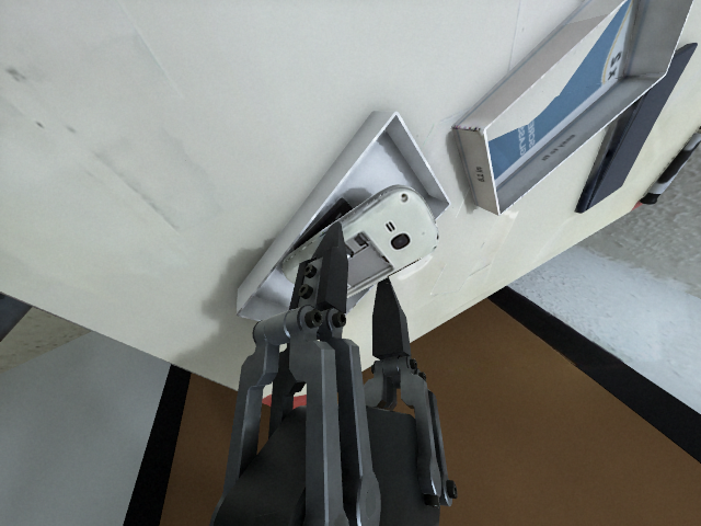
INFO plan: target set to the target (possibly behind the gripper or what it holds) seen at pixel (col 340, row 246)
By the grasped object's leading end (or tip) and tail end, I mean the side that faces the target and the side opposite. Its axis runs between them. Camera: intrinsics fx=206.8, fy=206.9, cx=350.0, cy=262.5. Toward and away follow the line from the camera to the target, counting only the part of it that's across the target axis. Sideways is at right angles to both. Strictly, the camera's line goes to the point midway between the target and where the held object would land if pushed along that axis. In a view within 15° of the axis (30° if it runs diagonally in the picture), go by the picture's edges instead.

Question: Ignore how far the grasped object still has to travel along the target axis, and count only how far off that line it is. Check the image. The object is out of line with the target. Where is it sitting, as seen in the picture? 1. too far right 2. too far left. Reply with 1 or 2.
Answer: 1

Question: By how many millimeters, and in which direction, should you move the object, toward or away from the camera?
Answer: 2.6 mm away from the camera

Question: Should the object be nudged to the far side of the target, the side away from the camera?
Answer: Yes

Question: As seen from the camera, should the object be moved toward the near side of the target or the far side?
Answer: far

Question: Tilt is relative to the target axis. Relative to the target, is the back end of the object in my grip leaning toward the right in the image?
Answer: No

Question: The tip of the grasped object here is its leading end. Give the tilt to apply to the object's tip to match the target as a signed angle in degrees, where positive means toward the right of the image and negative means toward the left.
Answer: -16°
